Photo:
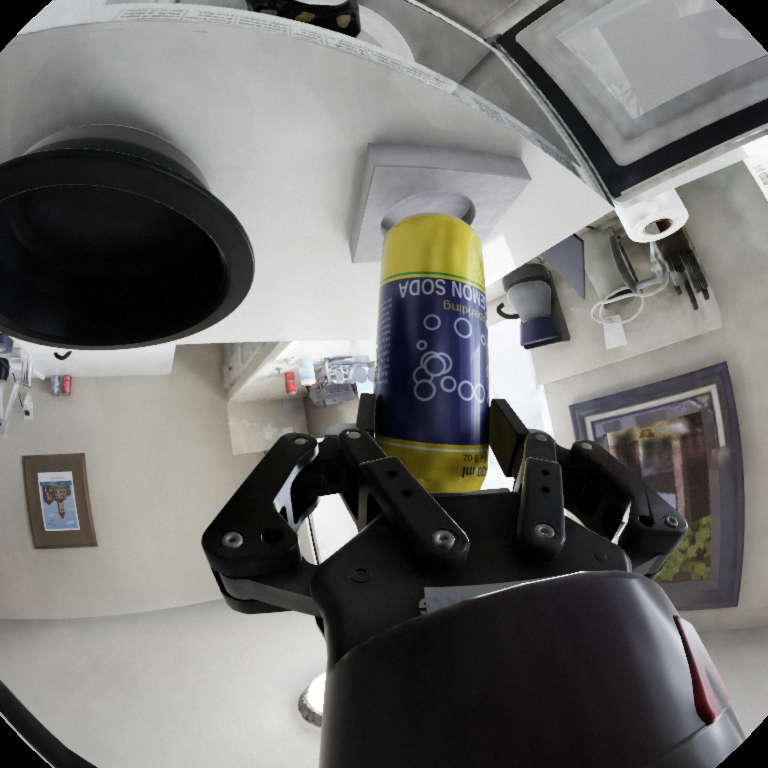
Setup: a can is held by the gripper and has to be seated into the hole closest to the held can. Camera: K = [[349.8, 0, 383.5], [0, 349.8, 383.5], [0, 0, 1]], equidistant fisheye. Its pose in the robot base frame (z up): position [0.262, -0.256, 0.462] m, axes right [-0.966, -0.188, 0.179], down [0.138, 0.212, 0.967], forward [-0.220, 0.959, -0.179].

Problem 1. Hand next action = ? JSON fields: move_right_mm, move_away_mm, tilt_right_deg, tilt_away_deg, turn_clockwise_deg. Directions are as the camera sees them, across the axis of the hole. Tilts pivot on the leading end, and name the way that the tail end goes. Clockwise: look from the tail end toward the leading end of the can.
{"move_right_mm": 1.0, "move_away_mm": 9.8, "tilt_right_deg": 12, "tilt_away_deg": 5, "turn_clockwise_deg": 0}
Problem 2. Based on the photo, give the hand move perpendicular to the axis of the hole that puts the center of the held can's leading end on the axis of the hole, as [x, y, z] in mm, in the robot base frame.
[-5.3, 8.3, 0.0]
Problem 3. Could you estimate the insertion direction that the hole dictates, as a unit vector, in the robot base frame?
[0.00, 0.00, -1.00]
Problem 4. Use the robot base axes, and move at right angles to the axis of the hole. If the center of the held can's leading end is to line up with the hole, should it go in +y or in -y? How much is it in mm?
+y, 8 mm
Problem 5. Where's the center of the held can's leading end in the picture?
x=431, y=237
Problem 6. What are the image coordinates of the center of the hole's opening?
x=428, y=221
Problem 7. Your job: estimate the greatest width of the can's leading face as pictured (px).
85 px
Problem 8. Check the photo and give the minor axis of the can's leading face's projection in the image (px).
49 px
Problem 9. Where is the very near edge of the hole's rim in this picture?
x=419, y=192
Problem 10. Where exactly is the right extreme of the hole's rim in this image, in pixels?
x=475, y=210
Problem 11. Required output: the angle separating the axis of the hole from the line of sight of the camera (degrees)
55 degrees
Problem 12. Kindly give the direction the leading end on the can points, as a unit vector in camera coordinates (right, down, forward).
[0.05, -0.98, 0.21]
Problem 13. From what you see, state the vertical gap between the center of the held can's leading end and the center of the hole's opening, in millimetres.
19 mm
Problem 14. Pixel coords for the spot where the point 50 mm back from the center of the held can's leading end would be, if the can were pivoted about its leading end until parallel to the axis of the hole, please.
x=452, y=312
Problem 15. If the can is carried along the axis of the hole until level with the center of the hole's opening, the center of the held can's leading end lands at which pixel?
x=424, y=214
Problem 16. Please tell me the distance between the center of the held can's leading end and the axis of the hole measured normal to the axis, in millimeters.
10 mm
